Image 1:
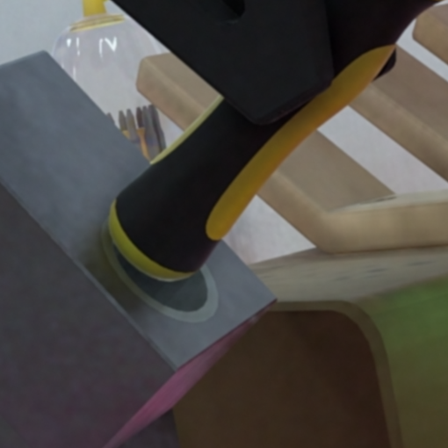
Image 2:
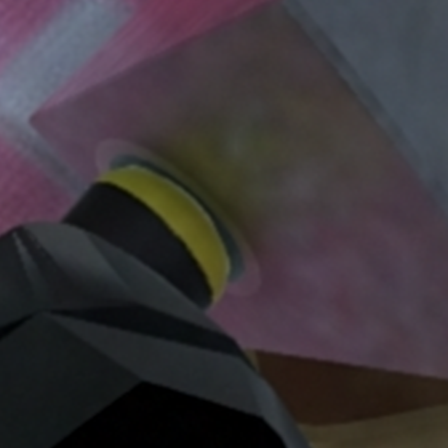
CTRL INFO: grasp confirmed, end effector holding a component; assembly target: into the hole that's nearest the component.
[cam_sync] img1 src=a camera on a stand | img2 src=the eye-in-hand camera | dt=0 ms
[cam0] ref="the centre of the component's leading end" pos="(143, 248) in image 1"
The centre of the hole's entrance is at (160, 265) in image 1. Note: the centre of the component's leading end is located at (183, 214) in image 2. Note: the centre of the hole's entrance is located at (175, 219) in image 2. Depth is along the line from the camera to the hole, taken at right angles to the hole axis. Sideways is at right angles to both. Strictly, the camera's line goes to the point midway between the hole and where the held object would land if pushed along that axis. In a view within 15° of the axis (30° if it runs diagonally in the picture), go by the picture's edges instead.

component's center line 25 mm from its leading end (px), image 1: (230, 151)
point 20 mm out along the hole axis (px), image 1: (232, 187)
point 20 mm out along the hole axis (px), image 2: (55, 349)
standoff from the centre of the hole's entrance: 0 mm
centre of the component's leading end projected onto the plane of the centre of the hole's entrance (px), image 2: (185, 211)
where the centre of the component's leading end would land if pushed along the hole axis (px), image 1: (142, 250)
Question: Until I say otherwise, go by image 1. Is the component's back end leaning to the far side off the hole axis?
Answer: no
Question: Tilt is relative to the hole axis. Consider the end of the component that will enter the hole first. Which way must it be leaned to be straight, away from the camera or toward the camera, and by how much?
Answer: Toward the camera, 3.3°
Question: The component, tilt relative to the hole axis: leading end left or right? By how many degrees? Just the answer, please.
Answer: 0.2° right
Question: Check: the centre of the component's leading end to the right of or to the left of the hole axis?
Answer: left
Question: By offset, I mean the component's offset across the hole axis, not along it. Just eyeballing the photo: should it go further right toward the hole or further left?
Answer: It should go further right.
